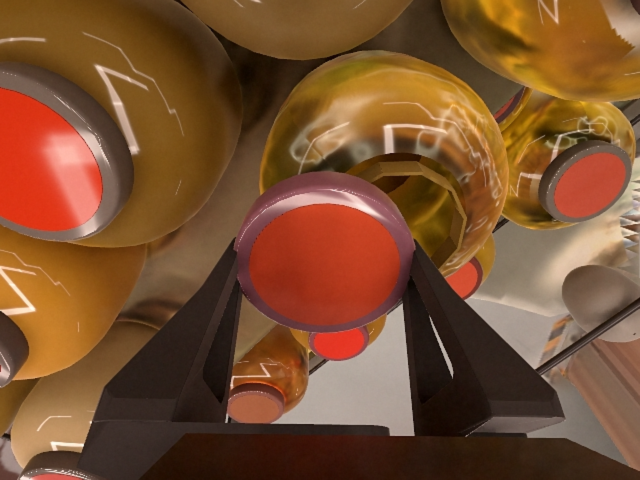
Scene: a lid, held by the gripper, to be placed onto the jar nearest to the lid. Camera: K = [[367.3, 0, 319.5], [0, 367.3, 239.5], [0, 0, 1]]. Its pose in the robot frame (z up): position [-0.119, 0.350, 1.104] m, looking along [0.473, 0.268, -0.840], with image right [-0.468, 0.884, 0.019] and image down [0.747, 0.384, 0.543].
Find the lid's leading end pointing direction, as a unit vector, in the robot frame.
[0.01, 0.01, -1.00]
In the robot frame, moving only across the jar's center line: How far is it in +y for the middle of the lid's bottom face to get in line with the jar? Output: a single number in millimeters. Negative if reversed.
27.8
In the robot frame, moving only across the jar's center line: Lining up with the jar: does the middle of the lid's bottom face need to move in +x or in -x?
-x
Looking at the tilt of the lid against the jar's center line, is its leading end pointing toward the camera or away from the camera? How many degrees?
away, 1°
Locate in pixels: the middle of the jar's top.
[396, 236]
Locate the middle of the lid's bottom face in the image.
[323, 250]
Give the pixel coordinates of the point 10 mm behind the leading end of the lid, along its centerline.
[324, 263]
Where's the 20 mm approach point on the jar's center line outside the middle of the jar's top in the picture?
[405, 262]
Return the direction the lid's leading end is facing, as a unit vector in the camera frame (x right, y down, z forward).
[-0.02, -0.53, 0.85]
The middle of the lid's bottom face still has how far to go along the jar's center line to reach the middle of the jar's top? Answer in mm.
7.7 mm
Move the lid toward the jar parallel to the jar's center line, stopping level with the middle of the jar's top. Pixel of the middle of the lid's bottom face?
[323, 240]
